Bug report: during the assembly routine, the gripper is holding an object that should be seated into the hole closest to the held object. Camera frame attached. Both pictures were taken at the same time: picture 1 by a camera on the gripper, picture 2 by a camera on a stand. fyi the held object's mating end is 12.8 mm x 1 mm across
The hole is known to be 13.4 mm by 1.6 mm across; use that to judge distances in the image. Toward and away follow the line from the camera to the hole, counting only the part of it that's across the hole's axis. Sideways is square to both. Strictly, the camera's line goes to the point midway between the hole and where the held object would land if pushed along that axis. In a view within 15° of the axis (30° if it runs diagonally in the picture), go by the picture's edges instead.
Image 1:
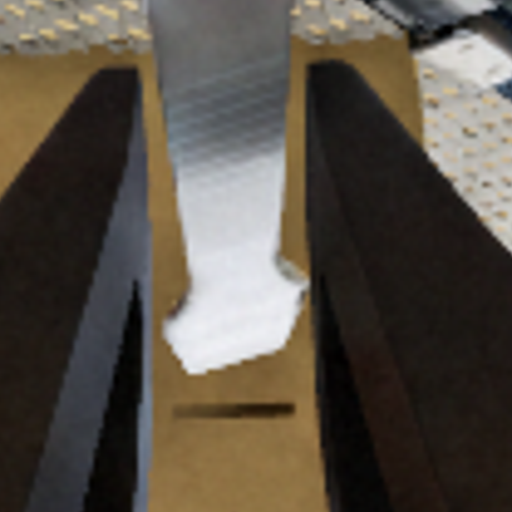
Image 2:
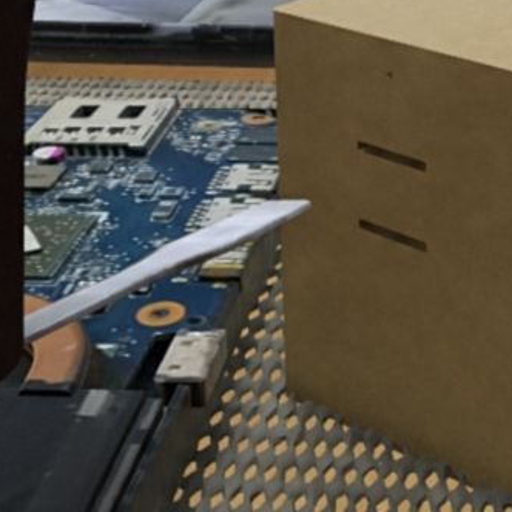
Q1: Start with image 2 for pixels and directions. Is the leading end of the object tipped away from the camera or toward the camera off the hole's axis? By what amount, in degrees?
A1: 0°
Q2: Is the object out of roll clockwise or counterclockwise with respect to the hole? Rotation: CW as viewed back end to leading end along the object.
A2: counterclockwise
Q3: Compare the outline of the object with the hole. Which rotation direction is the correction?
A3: Clockwise
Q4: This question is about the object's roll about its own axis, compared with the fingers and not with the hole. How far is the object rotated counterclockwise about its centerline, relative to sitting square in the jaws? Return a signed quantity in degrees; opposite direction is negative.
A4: 18
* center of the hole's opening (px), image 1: (233, 411)
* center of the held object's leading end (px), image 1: (236, 359)
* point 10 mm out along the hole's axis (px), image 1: (232, 386)
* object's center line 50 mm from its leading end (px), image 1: (226, 161)
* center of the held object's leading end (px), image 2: (293, 201)
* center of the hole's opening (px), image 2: (391, 156)
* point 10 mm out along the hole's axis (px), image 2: (345, 178)
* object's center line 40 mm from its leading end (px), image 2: (43, 322)
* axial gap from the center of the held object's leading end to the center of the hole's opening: 19.8 mm
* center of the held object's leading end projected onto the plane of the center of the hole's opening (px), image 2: (388, 155)
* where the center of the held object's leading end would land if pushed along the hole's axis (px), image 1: (238, 410)
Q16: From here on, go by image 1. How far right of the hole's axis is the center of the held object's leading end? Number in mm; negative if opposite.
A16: 0.6
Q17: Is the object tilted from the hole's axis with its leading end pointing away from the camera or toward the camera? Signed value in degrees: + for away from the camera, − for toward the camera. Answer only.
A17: 0
